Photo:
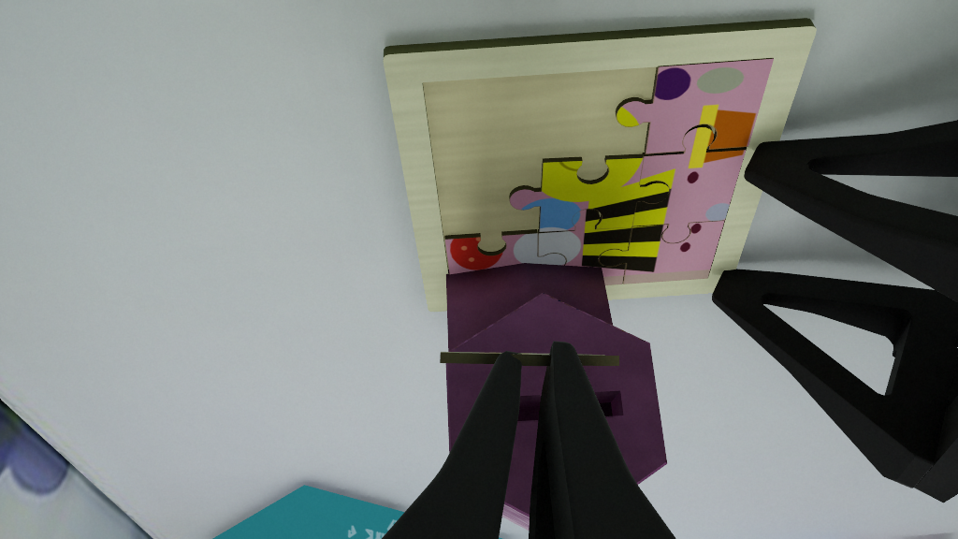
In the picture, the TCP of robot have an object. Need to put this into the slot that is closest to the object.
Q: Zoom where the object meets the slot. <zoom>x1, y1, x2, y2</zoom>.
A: <zoom>340, 169, 710, 539</zoom>
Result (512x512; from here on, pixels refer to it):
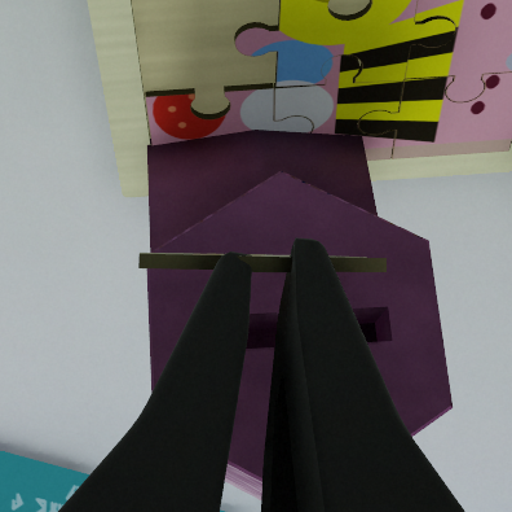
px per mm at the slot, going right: 5.6
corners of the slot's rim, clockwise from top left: (200, 316), (388, 306), (392, 340), (202, 351)

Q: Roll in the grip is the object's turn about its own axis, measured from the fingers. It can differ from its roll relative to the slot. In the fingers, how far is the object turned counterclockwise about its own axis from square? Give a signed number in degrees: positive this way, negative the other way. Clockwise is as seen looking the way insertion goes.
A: 7
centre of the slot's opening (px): (295, 328)

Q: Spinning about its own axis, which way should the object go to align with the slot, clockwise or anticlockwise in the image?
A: It should go anticlockwise.

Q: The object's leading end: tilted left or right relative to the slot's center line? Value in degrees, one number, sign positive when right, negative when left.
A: -2

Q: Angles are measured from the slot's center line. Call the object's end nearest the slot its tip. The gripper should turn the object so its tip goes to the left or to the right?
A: So the tip goes to the right.
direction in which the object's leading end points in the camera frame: [-0.04, 0.10, 0.99]

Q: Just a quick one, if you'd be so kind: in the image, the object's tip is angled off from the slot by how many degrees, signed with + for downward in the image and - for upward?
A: -16°
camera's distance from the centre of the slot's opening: 19.0 cm
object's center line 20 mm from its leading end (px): (245, 261)
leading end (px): (234, 259)

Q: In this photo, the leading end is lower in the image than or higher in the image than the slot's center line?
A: higher
